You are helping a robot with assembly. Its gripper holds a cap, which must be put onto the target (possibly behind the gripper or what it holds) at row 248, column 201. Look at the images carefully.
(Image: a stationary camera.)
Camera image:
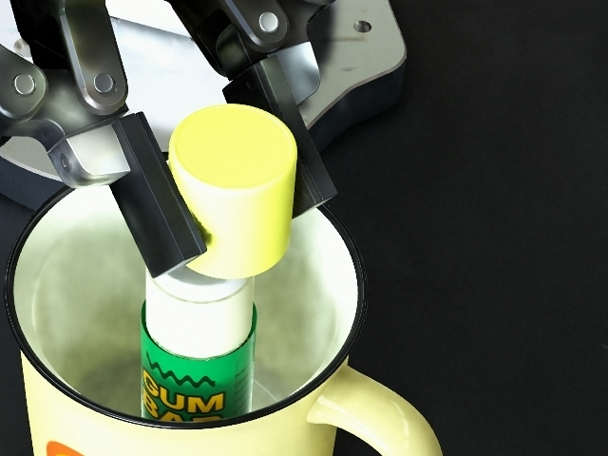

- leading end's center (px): (228, 232)
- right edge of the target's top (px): (252, 250)
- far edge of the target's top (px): (202, 211)
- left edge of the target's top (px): (149, 247)
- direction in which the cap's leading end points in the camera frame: [-0.07, 0.68, 0.73]
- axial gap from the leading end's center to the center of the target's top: 5.2 mm
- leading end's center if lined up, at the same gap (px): (201, 234)
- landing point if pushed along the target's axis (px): (227, 247)

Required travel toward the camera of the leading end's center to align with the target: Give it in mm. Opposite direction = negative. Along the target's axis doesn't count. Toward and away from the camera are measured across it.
0.8

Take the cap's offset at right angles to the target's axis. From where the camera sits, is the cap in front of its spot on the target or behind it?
behind

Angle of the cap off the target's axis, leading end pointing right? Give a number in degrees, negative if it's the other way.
-1

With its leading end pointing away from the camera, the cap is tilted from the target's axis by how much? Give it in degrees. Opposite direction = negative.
0
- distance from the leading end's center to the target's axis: 6.6 mm
